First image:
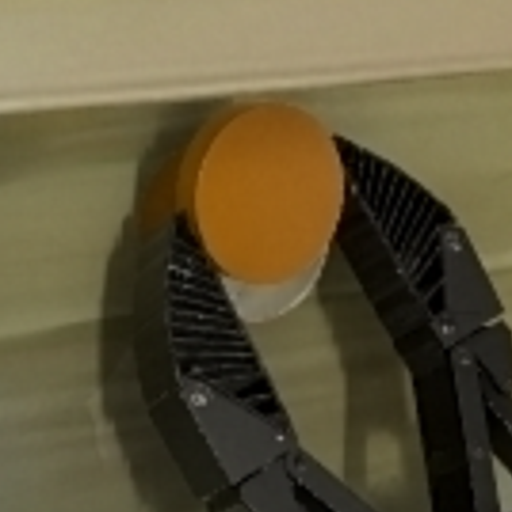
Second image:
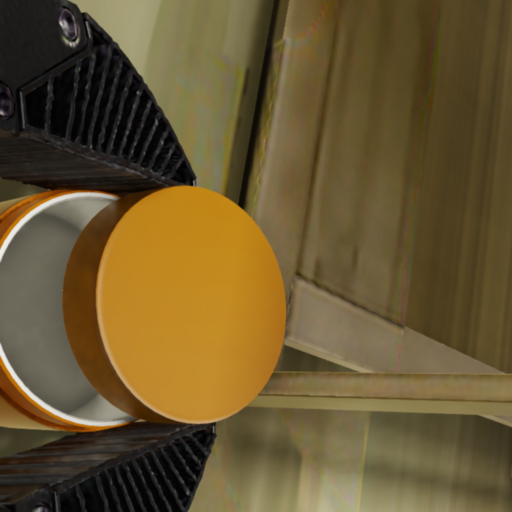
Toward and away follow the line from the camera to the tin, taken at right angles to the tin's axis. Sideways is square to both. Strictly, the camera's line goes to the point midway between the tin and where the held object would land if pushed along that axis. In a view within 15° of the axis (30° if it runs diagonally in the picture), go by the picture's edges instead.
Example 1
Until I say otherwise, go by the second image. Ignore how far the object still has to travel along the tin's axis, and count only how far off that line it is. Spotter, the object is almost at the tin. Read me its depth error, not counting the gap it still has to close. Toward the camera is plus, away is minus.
-14.8 mm
